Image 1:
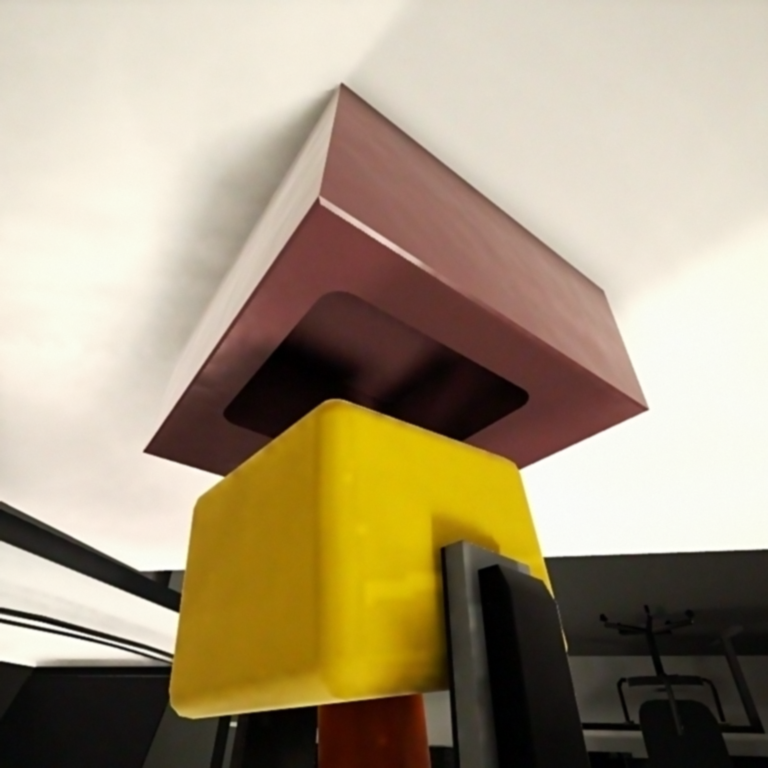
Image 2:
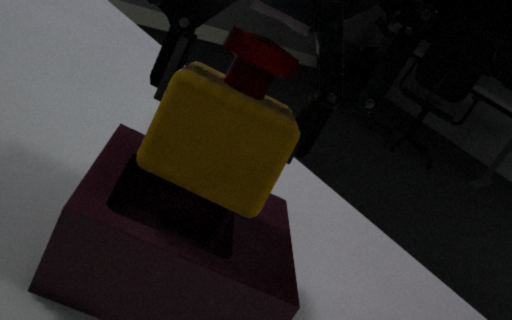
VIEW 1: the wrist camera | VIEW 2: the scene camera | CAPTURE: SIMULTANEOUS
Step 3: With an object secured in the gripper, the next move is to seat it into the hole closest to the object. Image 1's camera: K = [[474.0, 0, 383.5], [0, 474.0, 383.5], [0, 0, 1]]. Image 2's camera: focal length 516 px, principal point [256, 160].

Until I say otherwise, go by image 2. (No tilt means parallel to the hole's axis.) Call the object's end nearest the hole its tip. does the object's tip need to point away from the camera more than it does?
yes
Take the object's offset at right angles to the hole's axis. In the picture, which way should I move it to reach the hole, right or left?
left
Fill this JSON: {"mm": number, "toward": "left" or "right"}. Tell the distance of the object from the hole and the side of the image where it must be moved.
{"mm": 5, "toward": "left"}
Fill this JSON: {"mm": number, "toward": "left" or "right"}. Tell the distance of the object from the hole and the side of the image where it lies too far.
{"mm": 5, "toward": "right"}
